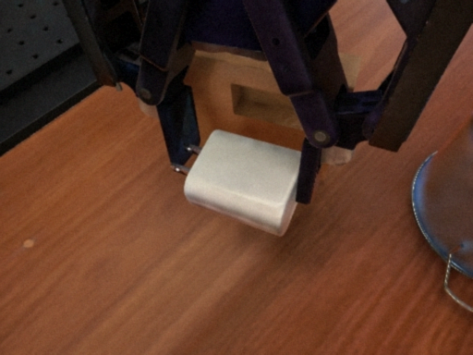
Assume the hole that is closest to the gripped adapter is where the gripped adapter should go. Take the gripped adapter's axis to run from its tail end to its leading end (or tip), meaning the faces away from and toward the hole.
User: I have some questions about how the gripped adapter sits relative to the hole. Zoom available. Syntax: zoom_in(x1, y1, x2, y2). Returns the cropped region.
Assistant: zoom_in(170, 30, 380, 240)
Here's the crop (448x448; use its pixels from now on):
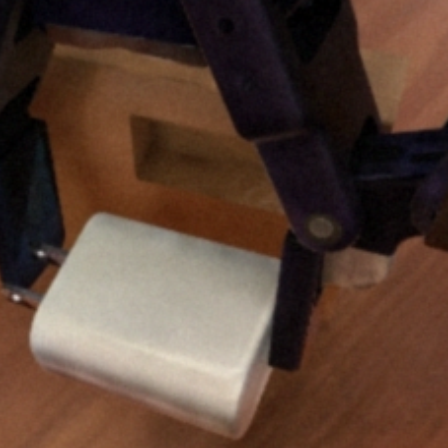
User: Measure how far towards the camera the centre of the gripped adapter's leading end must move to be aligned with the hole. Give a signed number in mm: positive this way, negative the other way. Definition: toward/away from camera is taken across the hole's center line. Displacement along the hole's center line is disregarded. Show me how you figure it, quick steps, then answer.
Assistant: Leading end at (200, 251), hole at (227, 169)
Gap along the axis ≈ 23.4 mm
Pushed straight in, it lands at (228, 175)
Its miss has a component of 4.7 px farther from the camera
Scale that way ≈ 2.56 px/mm
Offset = 4.7 / 2.56 = 1.8 mm
So: 1.8
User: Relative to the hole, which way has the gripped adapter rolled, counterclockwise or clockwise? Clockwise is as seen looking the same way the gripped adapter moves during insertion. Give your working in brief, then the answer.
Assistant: Across its leading end, its midline runs from (110, 226) to (299, 278)
Matched to the hole, that would run from (109, 220) to (298, 284)
So it's rolled about 6° counterclockwise
So: counterclockwise
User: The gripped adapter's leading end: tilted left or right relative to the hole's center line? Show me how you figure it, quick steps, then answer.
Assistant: Leading end at (200, 251)
30 mm back along its center line: (148, 360)
If it were straight, that would be at (159, 363)
The difference has a component of 12.1 px left
At about 4.65 px/mm, that's 12.1 / 4.65 = 2.6 mm
Its tail end leans asin(2.6 / 30) = 5° that way, so its leading end points right
So: right
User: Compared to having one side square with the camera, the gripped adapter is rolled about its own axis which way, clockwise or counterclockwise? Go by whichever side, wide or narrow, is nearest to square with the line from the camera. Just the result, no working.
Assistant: counterclockwise
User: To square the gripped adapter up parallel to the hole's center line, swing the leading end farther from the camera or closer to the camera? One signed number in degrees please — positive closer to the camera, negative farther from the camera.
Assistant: -1
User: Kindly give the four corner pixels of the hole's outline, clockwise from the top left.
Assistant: (128, 113), (335, 158), (319, 222), (135, 179)
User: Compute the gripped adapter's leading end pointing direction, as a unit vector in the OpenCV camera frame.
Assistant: [0.41, -0.82, 0.40]
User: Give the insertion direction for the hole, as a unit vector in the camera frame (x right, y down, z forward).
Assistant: [0.32, -0.84, 0.43]
